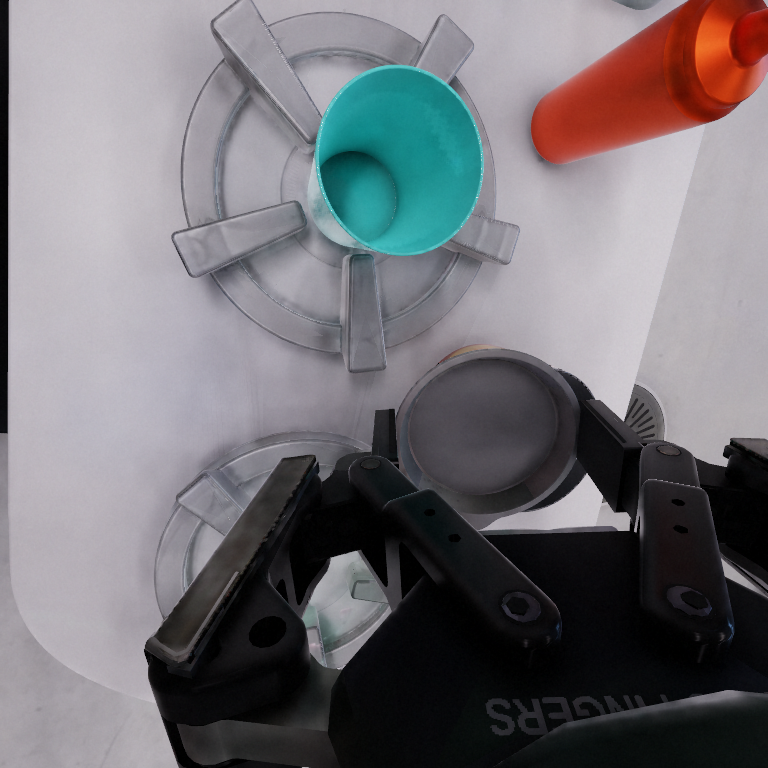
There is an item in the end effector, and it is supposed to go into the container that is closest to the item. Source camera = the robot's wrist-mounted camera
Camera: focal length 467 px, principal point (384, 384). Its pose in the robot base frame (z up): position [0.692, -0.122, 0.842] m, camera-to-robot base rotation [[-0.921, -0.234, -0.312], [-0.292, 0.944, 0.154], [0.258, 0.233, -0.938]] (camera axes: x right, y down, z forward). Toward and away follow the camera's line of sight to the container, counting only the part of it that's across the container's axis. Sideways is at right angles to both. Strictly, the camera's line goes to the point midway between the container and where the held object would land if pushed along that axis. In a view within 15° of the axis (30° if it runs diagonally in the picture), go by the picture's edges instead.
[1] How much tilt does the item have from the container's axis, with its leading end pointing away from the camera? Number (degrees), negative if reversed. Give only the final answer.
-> 8

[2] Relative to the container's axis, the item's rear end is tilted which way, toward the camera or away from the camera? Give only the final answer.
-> toward

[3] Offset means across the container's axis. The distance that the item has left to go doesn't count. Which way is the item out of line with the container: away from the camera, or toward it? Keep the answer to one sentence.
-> It is out of line toward the camera.

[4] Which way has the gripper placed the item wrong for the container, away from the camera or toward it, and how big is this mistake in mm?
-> Toward the camera, 31 mm.

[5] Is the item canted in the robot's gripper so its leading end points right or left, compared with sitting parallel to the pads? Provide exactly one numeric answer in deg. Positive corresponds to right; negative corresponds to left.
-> -1

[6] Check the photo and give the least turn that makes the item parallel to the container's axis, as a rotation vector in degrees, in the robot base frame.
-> [11, -12, 0]

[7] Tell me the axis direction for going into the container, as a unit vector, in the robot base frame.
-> [0.00, 0.00, -1.00]

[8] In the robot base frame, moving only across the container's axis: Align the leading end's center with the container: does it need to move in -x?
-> yes

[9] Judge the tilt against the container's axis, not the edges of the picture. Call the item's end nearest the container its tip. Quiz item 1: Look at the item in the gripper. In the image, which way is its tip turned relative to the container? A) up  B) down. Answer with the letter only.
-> A

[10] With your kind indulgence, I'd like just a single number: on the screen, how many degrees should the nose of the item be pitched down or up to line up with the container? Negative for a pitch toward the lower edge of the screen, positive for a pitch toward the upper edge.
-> -14°
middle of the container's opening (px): (535, 442)
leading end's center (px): (481, 429)
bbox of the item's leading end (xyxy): [404, 354, 560, 495]
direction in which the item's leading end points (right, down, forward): [-0.01, -0.35, 0.94]
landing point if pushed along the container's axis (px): (470, 420)
